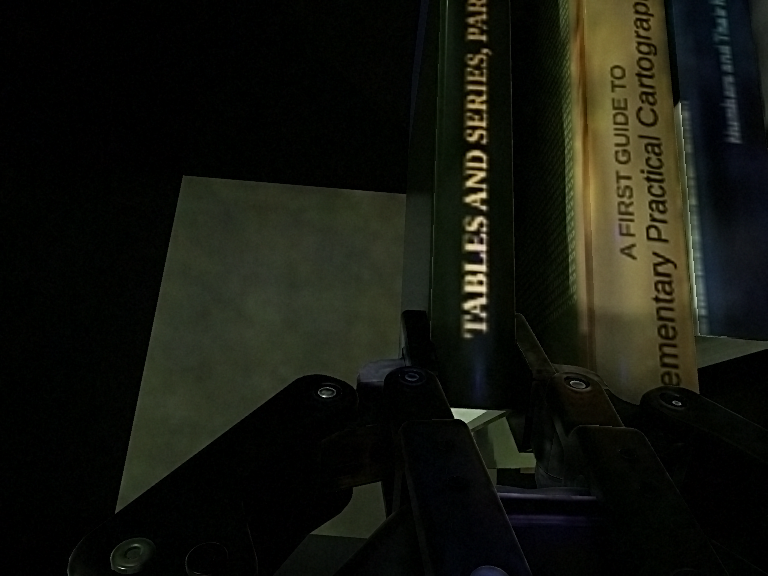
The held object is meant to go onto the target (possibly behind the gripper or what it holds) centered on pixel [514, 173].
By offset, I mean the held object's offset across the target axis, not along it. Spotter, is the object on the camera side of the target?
No
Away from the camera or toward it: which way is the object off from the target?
away
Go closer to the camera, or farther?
Closer.
